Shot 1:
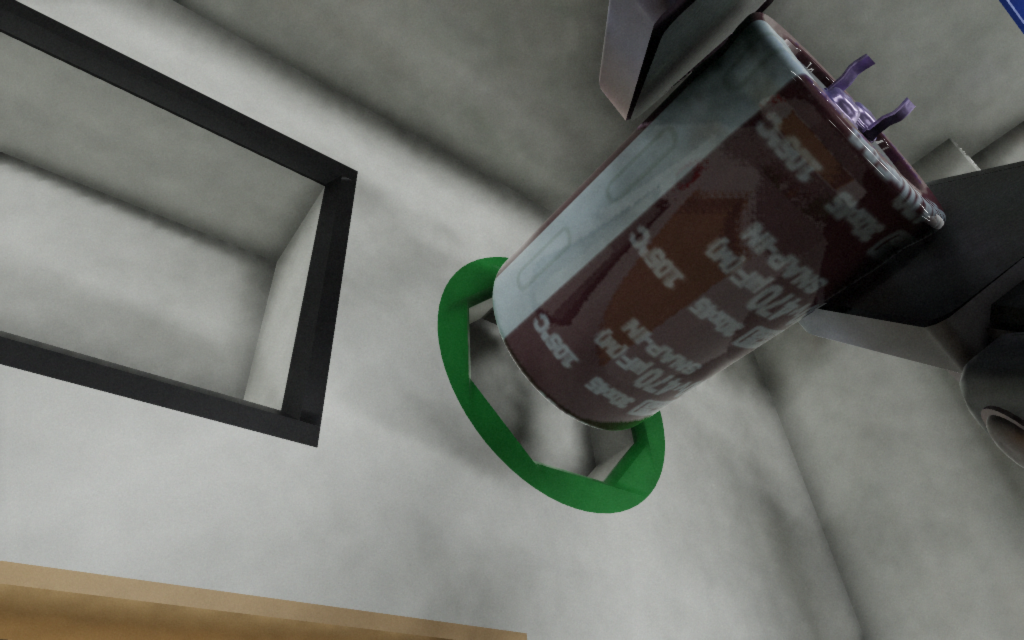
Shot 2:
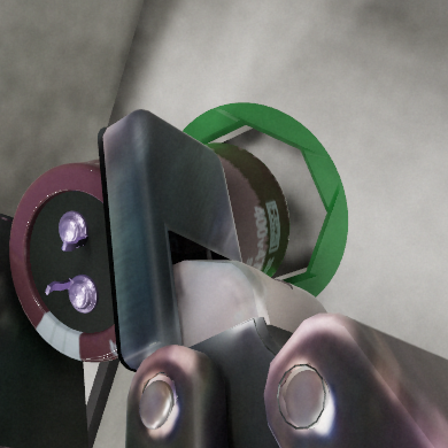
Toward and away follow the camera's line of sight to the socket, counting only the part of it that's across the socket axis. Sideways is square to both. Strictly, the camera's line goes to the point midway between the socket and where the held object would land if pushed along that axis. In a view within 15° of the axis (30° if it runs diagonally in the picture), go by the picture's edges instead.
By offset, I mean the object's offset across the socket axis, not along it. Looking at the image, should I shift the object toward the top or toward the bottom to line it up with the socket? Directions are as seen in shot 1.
Shift it toward the bottom of the image.
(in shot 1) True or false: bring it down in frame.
True
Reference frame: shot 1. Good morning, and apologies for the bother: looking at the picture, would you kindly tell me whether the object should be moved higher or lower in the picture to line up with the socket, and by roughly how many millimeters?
Lower, by 3 mm
